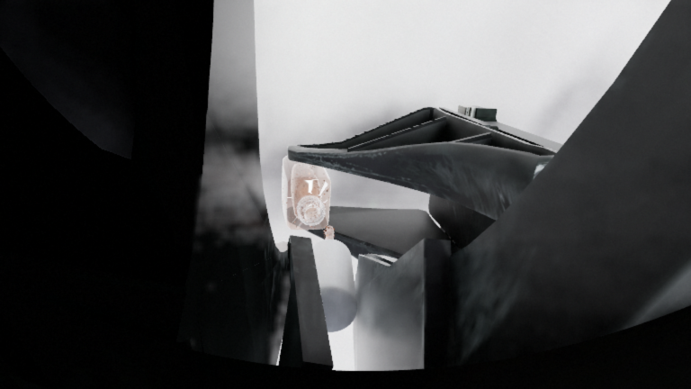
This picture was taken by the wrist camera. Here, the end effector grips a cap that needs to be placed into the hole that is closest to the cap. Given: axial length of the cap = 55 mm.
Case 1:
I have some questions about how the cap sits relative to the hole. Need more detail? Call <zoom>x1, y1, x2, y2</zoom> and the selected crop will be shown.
<zoom>270, 180, 370, 280</zoom>
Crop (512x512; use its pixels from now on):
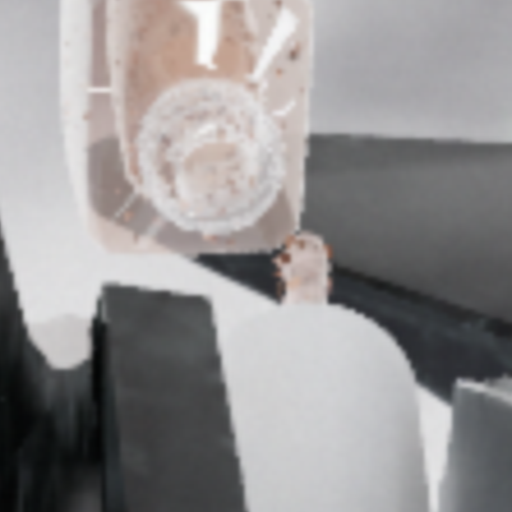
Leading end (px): (303, 252)
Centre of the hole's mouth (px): (217, 177)
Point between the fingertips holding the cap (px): (339, 225)
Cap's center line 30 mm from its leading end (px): (305, 444)
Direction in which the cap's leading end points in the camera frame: [-0.04, -0.32, 0.95]
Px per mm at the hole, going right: 12.2
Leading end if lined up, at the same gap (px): (234, 229)
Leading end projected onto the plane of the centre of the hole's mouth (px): (283, 199)
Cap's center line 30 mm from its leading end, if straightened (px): (380, 453)

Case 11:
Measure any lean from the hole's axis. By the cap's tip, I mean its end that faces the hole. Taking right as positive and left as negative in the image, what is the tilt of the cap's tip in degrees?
8°

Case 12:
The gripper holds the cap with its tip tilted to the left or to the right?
The tip is tilted to the right.

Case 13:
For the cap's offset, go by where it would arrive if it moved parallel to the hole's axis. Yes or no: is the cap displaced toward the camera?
No

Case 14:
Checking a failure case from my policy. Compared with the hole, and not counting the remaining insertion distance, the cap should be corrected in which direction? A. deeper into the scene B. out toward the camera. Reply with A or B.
B

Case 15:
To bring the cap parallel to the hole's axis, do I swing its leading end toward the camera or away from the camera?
Toward

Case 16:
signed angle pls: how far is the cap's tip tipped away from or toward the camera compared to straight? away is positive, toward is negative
+4°
